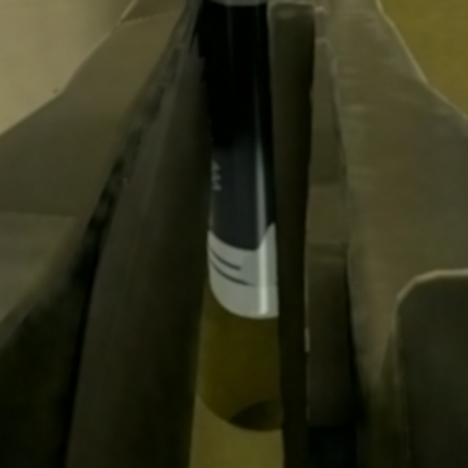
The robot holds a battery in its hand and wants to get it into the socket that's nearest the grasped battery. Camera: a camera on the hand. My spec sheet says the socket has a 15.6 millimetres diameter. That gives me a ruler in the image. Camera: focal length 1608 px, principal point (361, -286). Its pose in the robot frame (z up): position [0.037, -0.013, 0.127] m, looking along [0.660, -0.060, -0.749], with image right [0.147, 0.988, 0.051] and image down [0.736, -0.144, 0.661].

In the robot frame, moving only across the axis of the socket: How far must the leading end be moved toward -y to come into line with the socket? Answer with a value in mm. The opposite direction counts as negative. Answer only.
0
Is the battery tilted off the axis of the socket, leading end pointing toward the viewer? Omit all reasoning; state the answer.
Yes
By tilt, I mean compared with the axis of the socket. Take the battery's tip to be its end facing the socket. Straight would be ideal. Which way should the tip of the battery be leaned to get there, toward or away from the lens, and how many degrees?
Away from the lens, 17°
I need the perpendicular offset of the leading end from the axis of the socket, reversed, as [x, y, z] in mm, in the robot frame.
[0.0, 0.1, 4.6]
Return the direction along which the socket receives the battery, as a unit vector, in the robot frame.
[0.99, -0.15, 0.00]
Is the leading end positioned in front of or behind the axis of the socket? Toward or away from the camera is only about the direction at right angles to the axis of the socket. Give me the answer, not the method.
Behind
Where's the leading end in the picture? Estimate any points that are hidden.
(264, 282)
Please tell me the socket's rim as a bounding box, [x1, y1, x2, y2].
[188, 280, 345, 431]
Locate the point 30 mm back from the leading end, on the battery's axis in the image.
(249, 29)
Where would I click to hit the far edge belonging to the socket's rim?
(261, 280)
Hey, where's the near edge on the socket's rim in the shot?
(273, 431)
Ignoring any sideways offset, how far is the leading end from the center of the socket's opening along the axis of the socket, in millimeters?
5 mm
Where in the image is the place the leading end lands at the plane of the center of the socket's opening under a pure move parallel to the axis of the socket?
(266, 308)
